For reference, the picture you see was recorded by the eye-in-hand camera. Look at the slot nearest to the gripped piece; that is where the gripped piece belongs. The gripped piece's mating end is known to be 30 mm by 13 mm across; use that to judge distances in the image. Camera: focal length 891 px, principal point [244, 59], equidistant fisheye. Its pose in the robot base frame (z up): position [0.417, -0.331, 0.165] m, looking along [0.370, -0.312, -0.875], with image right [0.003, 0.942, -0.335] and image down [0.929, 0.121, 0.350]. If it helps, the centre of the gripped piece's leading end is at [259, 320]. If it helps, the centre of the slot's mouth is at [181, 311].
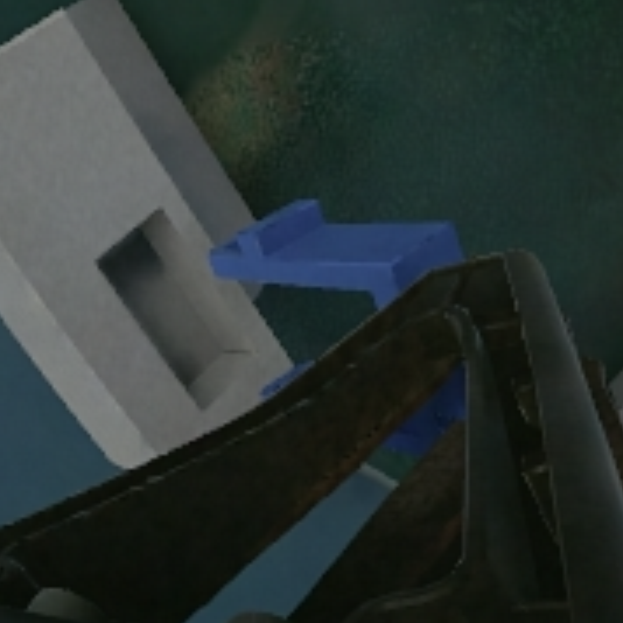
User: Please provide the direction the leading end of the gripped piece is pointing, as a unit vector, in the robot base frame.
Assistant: [0.44, -0.77, -0.46]
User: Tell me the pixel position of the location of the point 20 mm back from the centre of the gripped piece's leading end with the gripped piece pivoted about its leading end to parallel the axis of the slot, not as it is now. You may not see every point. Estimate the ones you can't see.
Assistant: [337, 321]
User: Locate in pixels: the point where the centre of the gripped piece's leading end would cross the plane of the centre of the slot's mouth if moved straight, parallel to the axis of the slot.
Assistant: [235, 319]
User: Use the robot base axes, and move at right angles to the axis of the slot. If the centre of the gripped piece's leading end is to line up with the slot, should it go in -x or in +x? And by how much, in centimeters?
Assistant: -x, 0.49 cm
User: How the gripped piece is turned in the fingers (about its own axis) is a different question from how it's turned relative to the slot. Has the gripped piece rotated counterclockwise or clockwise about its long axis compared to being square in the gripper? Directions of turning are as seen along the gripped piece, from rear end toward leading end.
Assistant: Clockwise
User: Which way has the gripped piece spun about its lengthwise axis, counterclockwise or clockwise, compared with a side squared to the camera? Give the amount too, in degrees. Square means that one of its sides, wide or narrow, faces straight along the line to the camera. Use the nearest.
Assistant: Counterclockwise, 34°
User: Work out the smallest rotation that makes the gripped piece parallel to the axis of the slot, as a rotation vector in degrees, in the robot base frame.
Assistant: [-2, -3, 3]
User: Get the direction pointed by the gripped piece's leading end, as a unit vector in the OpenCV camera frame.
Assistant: [-0.57, 0.15, 0.81]
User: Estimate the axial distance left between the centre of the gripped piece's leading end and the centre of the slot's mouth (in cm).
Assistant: 0.71 cm
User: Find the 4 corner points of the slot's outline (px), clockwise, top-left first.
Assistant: [93, 261], [160, 205], [260, 354], [202, 413]
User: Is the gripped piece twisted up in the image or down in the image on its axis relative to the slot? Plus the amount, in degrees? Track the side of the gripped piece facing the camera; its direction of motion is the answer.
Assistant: Up, 13°
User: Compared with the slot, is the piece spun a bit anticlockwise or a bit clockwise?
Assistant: clockwise
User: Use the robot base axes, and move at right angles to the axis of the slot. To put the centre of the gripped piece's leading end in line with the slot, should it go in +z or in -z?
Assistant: +z
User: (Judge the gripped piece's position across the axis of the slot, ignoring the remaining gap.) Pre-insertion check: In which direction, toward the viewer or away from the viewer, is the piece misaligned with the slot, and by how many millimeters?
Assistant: Away from the viewer, 10.9 mm
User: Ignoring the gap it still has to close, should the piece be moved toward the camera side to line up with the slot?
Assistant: Yes
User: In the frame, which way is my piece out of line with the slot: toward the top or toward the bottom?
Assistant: bottom
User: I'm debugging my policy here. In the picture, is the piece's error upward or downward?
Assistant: Downward
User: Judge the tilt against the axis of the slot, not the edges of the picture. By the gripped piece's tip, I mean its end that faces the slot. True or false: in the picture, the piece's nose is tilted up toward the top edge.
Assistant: True
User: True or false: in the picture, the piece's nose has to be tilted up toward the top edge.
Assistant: False
